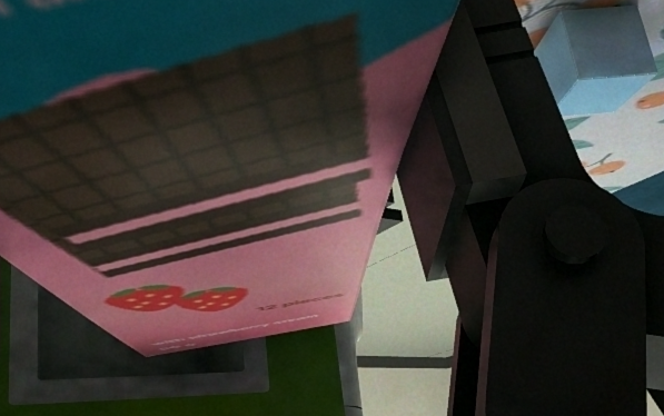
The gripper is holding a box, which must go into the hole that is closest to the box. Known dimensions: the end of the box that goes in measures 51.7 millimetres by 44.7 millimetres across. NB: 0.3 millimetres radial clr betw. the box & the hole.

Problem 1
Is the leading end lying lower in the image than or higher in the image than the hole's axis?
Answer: Higher
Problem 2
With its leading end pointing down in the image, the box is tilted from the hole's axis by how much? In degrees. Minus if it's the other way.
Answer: -5
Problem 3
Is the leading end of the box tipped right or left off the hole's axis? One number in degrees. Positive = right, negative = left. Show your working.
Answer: Leading end at x=235, y=253
50 mm back along its center line: x=214, y=183
If it were straight, that would be at x=309, y=169
The difference has a component of 90.4 px left
At about 5.01 px/mm, that's 90.4 / 5.01 = 18.0 mm
Its tail end leans asin(18.0 / 50) = 21° that way, so its leading end points right
Answer: 21
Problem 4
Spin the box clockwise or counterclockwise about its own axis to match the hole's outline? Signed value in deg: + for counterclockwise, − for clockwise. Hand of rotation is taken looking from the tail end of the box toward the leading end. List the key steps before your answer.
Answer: Across its leading end, its midline runs from x=134, y=270 to x=335, y=235
Matched to the hole, that would run from x=133, y=262 to x=337, y=243
So it's rolled about 4° counterclockwise
Answer: -4
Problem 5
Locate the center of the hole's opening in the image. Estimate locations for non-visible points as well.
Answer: x=142, y=288
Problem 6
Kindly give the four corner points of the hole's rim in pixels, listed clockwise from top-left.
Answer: x=37, y=203, x=232, y=210, x=246, y=372, x=37, y=380
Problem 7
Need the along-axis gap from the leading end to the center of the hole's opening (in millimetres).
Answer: 15.5
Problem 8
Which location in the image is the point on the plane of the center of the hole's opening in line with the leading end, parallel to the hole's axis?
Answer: x=218, y=271
